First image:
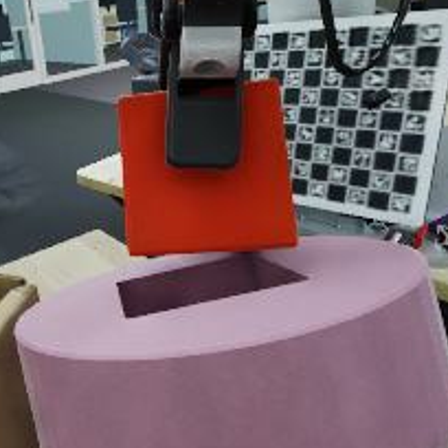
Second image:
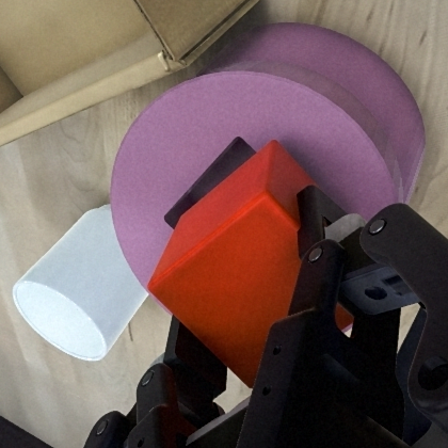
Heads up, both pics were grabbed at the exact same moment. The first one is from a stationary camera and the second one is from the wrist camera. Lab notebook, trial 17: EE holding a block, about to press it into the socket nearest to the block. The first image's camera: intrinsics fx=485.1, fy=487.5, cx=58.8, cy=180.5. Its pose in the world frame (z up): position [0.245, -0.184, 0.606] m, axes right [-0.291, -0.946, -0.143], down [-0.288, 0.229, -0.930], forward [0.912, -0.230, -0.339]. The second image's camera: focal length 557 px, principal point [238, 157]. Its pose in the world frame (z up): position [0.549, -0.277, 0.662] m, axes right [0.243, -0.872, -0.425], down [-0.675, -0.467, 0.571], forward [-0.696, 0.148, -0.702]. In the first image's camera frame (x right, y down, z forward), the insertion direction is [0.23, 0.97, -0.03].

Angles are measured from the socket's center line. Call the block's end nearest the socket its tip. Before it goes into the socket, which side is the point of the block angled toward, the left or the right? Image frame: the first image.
It's angled toward the left.

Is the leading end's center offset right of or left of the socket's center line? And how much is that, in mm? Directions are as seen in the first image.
Right, 5 mm

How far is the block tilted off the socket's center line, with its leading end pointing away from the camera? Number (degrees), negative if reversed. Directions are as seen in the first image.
-7.4

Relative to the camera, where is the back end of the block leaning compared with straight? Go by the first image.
Away from the camera

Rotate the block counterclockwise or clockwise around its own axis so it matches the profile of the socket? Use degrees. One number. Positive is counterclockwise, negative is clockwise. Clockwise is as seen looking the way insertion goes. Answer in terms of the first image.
6.9

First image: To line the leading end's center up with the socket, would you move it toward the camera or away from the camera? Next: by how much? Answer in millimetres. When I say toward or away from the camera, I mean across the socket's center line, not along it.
Toward, 12 mm

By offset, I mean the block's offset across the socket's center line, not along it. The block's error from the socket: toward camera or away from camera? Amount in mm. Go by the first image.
Away from camera, 12 mm.
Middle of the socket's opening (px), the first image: [197, 281]
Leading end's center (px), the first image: [204, 249]
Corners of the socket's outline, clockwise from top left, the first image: [116, 282], [249, 252], [312, 279], [125, 319]
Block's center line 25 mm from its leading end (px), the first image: [197, 180]
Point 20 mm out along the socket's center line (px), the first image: [183, 222]
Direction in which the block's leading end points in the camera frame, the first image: [0.07, 0.99, -0.12]
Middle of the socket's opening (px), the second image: [244, 222]
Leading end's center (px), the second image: [268, 223]
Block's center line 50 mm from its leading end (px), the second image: [258, 293]
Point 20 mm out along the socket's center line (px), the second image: [229, 242]
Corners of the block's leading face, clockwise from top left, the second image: [179, 216], [274, 136], [361, 231], [263, 302]
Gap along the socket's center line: 8 mm
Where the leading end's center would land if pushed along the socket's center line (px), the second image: [273, 216]
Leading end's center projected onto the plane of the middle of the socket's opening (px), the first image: [209, 270]
